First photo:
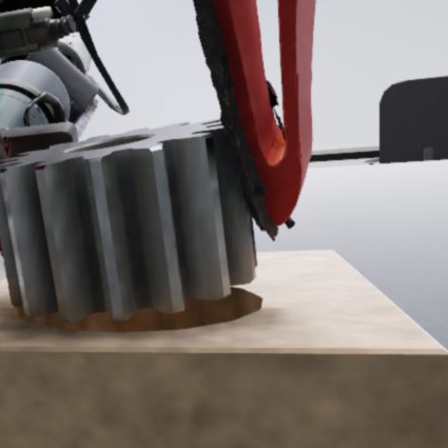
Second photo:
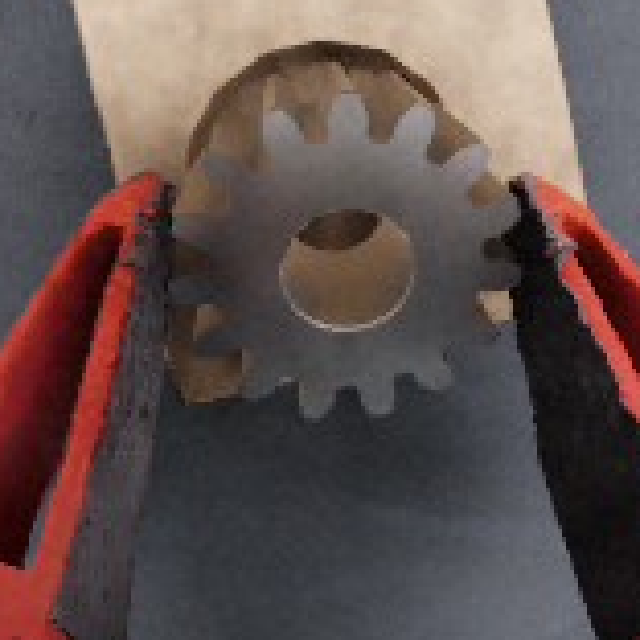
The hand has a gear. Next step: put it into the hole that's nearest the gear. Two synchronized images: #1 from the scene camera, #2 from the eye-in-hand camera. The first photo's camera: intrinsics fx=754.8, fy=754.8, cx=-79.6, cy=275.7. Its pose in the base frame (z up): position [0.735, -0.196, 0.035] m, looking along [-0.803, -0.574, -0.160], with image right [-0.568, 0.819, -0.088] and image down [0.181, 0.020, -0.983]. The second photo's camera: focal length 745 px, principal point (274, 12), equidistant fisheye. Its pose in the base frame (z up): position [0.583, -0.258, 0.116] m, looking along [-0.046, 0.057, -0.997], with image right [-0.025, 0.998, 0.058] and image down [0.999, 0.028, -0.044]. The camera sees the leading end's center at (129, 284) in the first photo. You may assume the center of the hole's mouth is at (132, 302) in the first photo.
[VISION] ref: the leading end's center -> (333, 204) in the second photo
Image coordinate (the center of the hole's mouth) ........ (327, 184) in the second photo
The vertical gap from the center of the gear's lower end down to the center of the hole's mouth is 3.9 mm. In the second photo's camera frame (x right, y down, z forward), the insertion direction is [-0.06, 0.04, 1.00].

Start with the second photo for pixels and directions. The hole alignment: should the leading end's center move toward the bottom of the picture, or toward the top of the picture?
Up
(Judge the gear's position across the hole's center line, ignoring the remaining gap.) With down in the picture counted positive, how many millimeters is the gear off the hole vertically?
2.2 mm
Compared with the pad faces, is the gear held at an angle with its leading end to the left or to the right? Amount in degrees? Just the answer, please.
0°
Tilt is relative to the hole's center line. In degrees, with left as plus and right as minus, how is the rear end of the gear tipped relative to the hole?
+4°
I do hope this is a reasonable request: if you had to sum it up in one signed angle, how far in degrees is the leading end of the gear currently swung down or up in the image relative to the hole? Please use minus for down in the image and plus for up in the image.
+6°
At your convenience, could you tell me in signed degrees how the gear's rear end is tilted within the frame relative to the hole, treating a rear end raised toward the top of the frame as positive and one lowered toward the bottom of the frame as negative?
-6°
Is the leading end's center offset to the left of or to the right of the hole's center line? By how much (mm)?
Right, 0.4 mm
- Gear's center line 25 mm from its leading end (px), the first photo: (109, 144)
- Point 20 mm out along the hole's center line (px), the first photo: (127, 192)
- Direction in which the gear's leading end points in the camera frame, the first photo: [0.20, 0.96, 0.21]
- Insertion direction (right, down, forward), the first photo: [0.09, 0.98, 0.16]
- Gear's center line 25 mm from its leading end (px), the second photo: (348, 271)
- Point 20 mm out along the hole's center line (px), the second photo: (347, 213)
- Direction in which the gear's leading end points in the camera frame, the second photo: [0.01, -0.06, 1.00]
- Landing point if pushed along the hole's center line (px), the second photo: (329, 198)
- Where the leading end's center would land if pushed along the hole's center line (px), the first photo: (130, 305)
